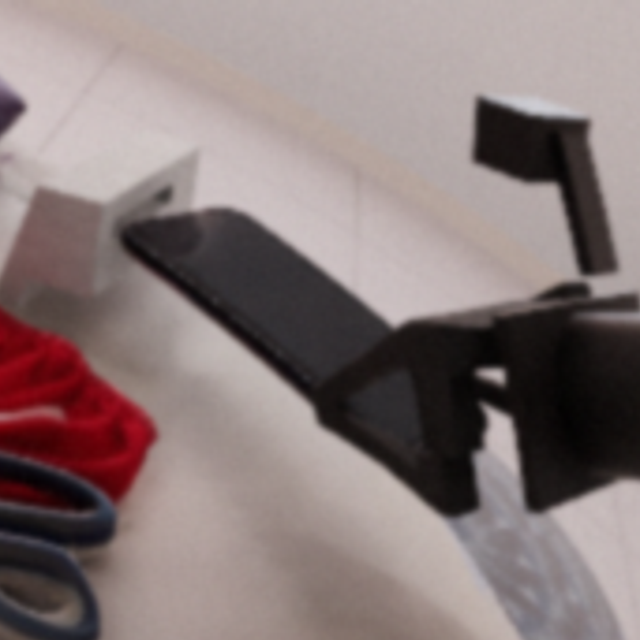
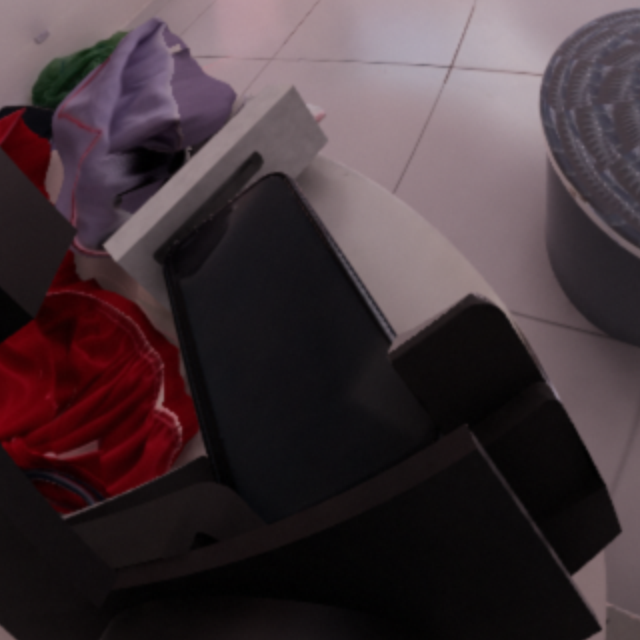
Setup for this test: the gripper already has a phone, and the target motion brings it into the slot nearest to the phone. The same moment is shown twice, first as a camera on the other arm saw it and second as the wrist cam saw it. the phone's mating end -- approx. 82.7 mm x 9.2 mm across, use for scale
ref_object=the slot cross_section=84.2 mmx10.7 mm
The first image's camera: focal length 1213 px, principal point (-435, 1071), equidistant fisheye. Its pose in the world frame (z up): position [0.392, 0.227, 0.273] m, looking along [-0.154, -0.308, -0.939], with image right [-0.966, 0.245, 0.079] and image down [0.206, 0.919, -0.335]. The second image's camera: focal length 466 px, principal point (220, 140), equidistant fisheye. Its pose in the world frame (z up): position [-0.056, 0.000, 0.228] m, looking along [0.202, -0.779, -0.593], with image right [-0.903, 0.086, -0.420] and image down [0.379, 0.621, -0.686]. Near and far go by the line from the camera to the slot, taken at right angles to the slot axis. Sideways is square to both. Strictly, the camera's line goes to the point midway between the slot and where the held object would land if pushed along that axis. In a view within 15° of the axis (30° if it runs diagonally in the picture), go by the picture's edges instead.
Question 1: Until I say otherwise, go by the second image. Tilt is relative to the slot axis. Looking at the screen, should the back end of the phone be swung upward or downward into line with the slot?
upward
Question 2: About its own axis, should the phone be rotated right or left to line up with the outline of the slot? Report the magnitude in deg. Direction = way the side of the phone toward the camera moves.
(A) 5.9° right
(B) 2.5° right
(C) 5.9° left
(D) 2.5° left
A
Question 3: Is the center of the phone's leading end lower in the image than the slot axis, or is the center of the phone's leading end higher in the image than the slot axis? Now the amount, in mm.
lower, 0.3 mm
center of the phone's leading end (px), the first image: (171, 219)
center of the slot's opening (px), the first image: (143, 211)
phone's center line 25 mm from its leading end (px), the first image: (211, 249)
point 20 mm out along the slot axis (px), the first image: (185, 224)
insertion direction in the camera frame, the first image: [-0.76, -0.51, 0.41]
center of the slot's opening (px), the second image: (210, 207)
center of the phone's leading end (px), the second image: (221, 213)
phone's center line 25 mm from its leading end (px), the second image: (233, 243)
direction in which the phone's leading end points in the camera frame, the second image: [-0.24, -0.47, 0.85]
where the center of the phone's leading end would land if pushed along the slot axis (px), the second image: (209, 208)
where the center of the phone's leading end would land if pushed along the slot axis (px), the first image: (143, 210)
